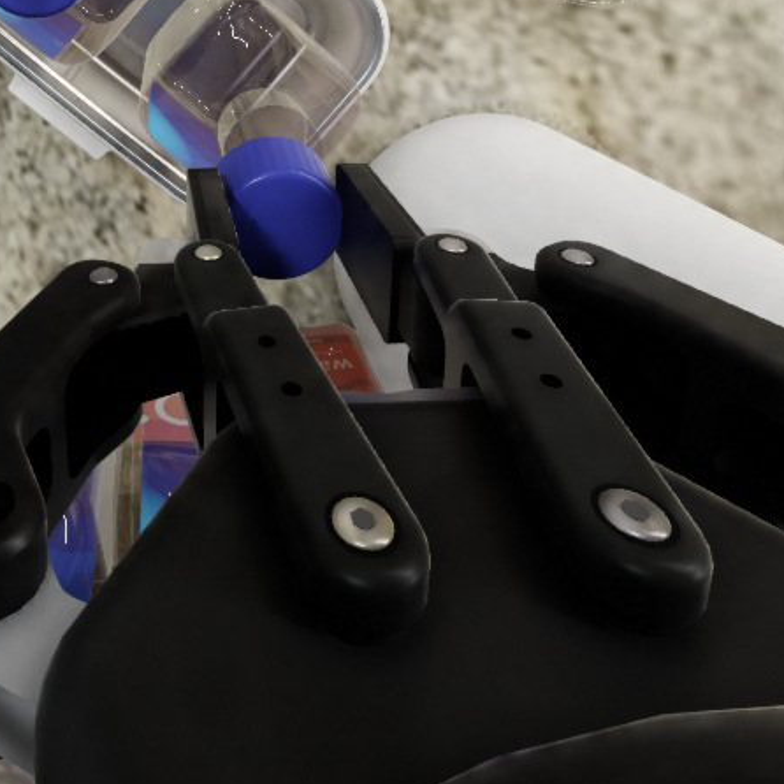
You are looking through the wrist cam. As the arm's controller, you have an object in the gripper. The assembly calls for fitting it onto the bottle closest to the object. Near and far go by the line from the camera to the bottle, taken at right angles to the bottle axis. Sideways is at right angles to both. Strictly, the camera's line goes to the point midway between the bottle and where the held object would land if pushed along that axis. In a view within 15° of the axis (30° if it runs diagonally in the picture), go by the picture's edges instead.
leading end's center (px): (268, 191)
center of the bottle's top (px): (273, 153)
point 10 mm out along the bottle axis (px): (279, 166)
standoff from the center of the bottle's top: 4.6 mm
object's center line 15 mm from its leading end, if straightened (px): (278, 214)
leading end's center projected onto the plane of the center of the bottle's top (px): (266, 184)

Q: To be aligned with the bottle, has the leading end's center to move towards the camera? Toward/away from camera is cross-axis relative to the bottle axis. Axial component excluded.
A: yes

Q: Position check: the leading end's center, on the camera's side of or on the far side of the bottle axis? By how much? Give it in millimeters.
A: far side, 7.0 mm

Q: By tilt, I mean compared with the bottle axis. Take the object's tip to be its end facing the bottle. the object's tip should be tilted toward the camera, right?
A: no

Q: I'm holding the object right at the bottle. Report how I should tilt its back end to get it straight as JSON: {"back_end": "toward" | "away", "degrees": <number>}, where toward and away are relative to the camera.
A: {"back_end": "toward", "degrees": 10}
